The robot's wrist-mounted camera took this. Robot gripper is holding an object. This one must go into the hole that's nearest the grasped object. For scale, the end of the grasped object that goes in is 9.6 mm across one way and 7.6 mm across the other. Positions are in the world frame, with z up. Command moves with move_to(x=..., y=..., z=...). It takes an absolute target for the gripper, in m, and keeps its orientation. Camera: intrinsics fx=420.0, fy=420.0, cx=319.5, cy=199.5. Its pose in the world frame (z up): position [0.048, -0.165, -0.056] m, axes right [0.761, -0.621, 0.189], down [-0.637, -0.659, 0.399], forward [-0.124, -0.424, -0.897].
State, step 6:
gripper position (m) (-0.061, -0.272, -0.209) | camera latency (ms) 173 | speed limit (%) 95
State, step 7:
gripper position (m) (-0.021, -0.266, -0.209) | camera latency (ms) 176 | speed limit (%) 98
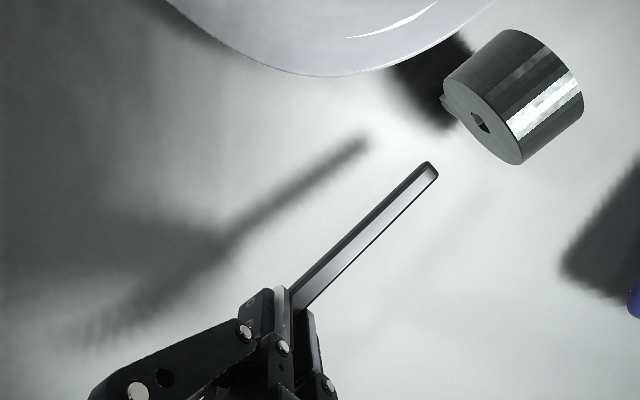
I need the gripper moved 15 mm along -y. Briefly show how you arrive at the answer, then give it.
Now at (-0.021, -0.266, -0.209)
Move by (0.000, -0.015, 0.000)
x: -0.021 + 0.000 = -0.021
y: -0.266 - 0.015 = -0.281
z: -0.209 + 0.000 = -0.209
Answer: move_to(x=-0.021, y=-0.281, z=-0.209)
